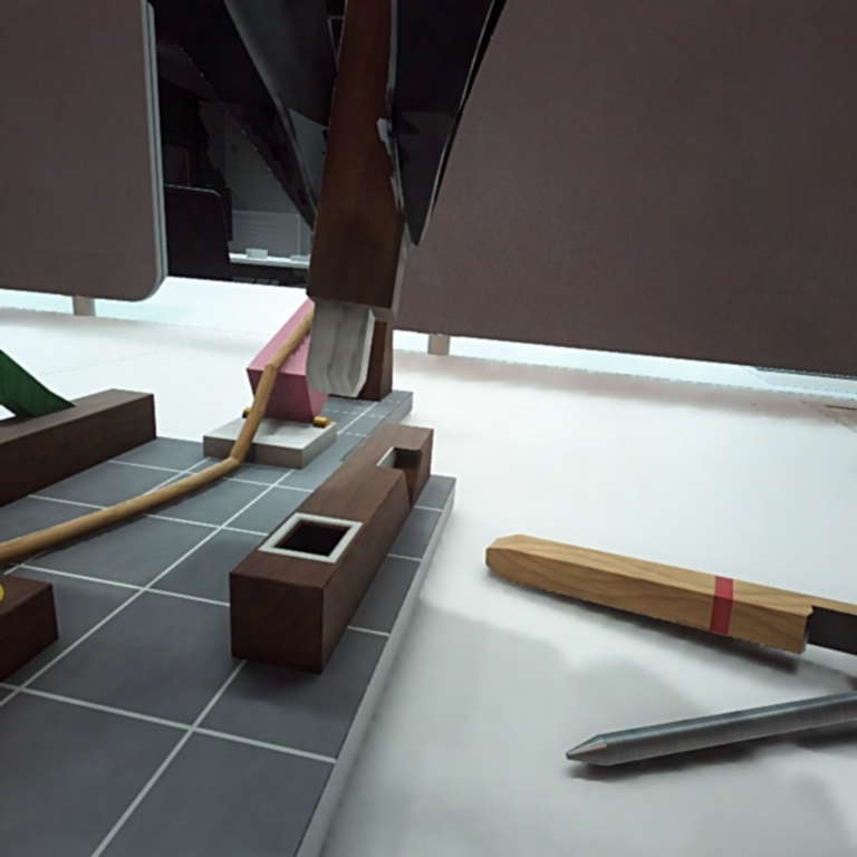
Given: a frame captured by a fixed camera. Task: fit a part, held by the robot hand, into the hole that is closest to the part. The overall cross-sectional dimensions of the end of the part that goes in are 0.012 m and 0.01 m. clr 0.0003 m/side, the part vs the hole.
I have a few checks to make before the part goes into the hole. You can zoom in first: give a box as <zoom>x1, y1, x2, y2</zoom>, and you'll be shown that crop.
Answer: <zoom>80, 90, 590, 600</zoom>
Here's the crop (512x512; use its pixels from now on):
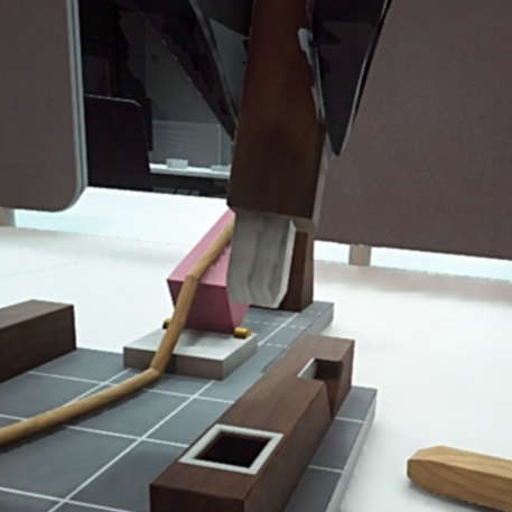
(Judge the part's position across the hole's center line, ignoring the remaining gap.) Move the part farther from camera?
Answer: Yes
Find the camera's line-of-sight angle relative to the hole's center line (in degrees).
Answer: 63°
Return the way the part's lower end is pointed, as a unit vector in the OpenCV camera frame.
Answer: [-0.15, 0.99, 0.05]
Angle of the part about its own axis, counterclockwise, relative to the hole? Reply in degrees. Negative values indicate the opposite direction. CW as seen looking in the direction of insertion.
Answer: 11
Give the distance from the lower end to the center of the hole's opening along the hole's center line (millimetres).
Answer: 30.6 mm
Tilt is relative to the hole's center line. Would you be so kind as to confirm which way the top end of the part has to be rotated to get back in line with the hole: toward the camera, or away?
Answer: Toward
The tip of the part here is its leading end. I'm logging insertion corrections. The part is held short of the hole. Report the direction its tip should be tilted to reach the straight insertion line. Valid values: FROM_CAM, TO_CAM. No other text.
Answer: FROM_CAM
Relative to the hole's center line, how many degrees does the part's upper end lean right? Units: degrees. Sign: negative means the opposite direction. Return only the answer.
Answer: 7
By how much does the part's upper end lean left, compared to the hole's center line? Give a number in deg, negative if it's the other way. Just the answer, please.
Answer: -7
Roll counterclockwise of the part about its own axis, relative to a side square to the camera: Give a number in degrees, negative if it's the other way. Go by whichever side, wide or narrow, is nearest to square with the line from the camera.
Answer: -8
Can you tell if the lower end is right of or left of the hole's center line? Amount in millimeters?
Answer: right, 3.4 mm
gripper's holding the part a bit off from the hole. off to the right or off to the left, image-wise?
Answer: to the right
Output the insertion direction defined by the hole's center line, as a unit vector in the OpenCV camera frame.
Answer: [-0.07, 0.96, 0.28]
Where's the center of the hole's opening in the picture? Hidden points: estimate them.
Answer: (234, 447)
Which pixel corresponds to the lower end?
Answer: (254, 304)
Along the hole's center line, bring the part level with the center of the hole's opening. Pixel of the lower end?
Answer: (250, 451)
